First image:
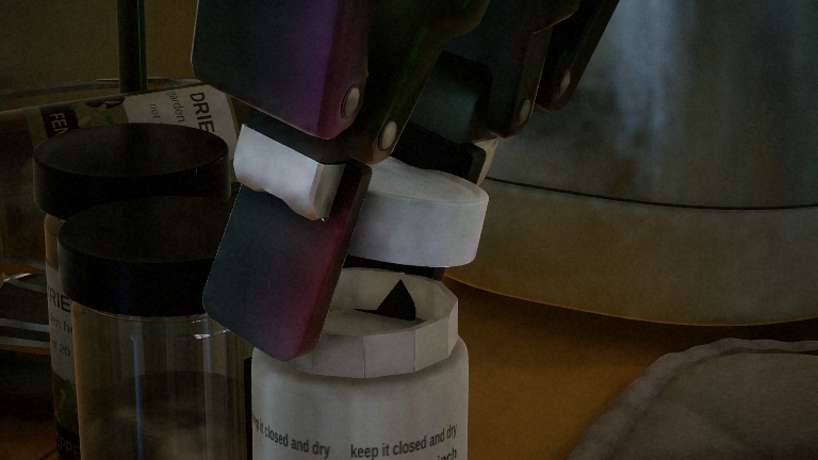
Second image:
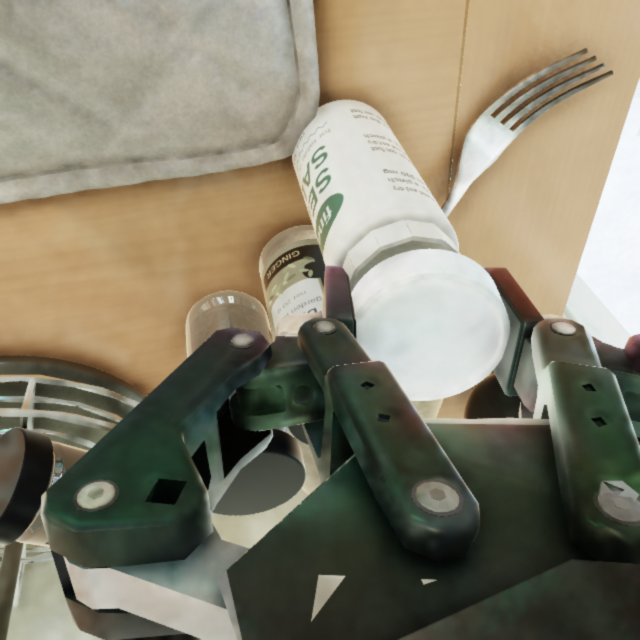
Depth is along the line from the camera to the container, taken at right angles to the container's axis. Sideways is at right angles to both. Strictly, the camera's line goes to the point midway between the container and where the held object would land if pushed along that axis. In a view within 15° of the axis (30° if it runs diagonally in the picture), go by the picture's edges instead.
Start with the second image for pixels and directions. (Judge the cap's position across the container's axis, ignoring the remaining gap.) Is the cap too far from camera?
No

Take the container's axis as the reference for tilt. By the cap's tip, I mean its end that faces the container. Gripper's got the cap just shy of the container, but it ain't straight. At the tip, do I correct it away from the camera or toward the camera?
Toward

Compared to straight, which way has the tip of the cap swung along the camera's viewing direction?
Away from the camera

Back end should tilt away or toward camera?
away

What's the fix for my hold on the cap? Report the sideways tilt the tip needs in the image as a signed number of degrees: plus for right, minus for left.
-7°

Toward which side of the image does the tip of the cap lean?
Right

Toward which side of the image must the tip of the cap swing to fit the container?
Left
